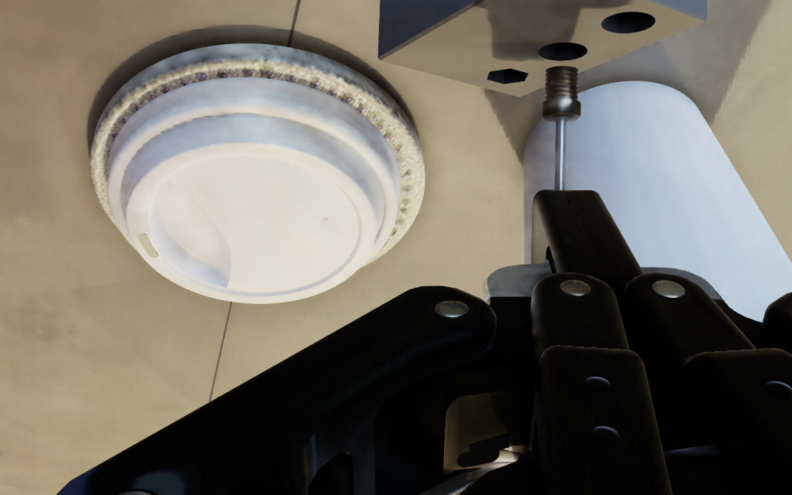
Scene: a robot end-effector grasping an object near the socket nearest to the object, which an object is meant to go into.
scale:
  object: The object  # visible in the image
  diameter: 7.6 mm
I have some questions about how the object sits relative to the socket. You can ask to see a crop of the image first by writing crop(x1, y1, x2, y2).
crop(460, 0, 680, 220)
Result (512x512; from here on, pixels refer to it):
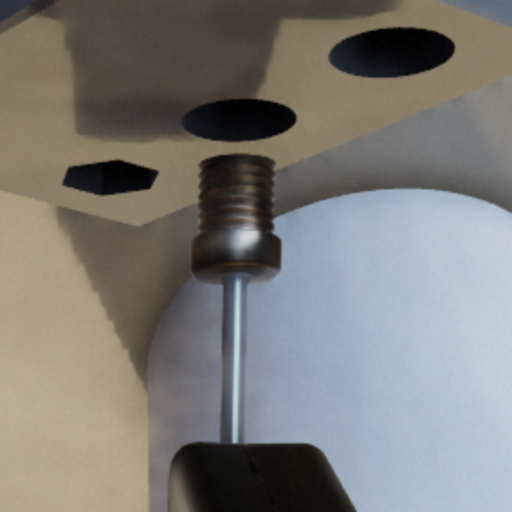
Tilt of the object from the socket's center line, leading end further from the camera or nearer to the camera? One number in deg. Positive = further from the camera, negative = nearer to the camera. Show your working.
Leading end at (237, 165)
20 mm back along its center line: (233, 398)
If it were straight, that would be at (235, 395)
The difference has a component of 3.3 px further from the camera
At about 3.01 px/mm, that's 3.3 / 3.01 = 1.1 mm
Its tail end leans asin(1.1 / 20) = 3° that way, so its leading end points nearer to the camera
=> -3
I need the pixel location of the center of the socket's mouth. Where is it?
(239, 120)
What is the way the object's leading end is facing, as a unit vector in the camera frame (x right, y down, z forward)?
[0.04, -0.99, 0.11]
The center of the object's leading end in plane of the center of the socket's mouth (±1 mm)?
No
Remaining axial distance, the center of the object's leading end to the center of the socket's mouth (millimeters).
4.0 mm
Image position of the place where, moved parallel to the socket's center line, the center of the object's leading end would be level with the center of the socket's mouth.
(237, 121)
